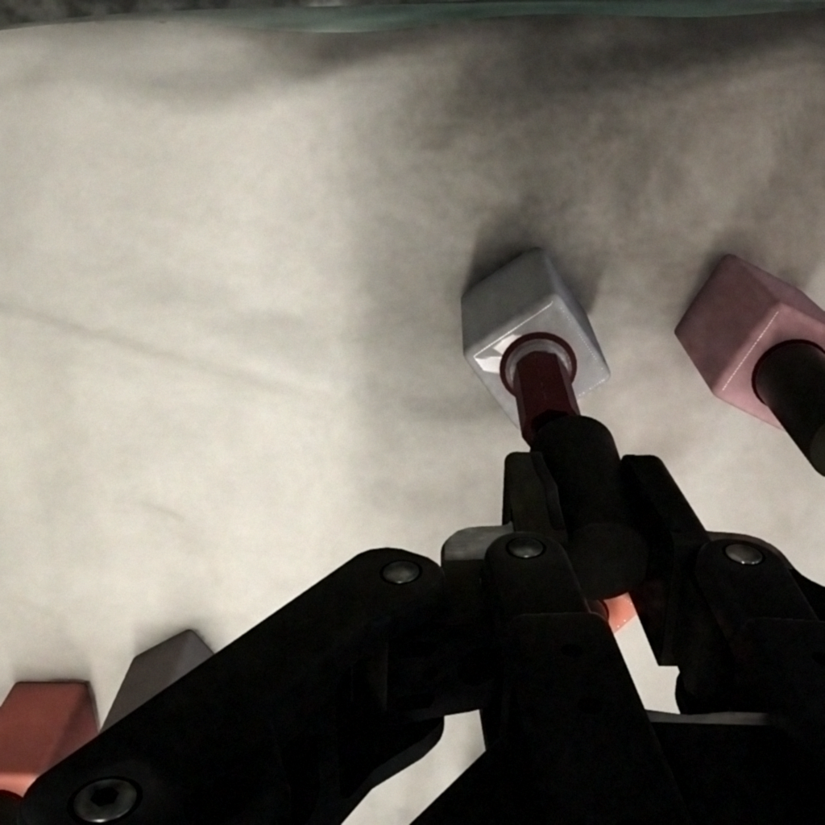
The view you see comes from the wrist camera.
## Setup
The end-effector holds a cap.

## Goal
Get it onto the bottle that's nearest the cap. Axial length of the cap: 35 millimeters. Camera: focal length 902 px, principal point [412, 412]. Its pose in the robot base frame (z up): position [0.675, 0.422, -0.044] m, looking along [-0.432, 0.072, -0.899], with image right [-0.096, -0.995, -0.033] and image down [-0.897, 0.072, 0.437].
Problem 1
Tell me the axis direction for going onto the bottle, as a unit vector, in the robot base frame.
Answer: [0.00, 0.00, -1.00]
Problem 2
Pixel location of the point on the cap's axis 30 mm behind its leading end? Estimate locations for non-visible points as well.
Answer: [595, 545]
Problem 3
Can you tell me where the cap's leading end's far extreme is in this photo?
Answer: [580, 484]
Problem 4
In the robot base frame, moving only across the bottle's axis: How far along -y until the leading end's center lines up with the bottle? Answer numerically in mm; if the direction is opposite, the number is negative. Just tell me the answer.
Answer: -3.0
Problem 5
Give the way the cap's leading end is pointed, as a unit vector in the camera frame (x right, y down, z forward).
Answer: [0.02, -0.50, 0.87]
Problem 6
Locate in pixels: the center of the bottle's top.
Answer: [552, 430]
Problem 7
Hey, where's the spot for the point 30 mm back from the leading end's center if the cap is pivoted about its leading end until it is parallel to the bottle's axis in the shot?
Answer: [594, 535]
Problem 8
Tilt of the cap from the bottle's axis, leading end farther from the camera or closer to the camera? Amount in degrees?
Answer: closer, 4°
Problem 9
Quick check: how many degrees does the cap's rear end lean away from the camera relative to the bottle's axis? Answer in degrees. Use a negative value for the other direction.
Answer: 4
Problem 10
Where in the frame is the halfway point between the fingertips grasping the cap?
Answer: [577, 500]
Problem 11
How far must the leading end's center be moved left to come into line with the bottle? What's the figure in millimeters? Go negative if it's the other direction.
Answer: 2.7
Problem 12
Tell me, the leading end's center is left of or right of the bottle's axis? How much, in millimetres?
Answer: right, 2.7 mm
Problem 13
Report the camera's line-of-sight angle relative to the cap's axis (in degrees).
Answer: 33°
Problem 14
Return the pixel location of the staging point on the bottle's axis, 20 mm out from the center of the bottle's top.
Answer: [564, 479]
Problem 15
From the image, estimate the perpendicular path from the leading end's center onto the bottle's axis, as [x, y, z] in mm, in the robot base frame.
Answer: [1.3, 3.0, 0.0]
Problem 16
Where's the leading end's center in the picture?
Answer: [572, 451]
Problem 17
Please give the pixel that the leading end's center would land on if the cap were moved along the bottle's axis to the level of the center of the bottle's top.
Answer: [567, 434]
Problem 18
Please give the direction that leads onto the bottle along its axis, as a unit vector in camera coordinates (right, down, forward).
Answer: [0.03, -0.44, 0.90]
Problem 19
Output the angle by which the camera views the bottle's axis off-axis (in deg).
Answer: 28°
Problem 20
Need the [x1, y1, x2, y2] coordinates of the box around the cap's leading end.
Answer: [529, 414, 615, 486]
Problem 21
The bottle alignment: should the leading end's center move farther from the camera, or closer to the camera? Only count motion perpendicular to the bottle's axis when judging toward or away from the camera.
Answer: closer
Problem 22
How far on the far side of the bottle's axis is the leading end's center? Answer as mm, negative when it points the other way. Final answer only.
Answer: 1.8
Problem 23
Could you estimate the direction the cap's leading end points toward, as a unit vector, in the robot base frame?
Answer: [0.07, 0.01, -1.00]
